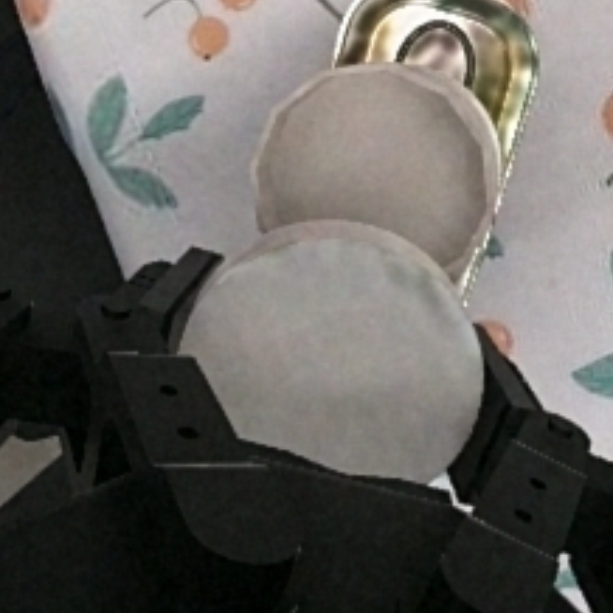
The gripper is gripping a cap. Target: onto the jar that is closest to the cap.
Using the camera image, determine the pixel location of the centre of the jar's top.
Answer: (369, 187)
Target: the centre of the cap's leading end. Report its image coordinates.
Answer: (328, 362)
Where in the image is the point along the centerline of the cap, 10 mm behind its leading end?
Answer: (329, 384)
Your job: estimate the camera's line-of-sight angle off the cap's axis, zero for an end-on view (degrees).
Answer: 23
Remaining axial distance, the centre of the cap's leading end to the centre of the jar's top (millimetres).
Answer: Unclear when looking along the axis: about 7 to 23 mm. A look from the side would settle it.
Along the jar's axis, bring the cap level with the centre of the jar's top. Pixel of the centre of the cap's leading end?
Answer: (344, 338)
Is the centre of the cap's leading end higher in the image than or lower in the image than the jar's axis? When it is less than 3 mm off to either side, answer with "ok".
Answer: lower
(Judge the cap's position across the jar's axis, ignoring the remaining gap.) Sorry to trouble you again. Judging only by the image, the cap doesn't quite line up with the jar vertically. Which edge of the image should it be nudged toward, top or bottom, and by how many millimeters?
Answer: Top, 31.2 mm
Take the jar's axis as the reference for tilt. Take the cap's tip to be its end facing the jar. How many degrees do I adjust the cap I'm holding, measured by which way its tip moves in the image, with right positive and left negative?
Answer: 14°
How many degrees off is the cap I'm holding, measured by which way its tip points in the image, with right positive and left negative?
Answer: -14°
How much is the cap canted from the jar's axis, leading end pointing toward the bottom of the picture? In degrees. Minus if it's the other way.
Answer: -3
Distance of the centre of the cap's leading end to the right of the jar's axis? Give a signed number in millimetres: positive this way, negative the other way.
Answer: -4.0
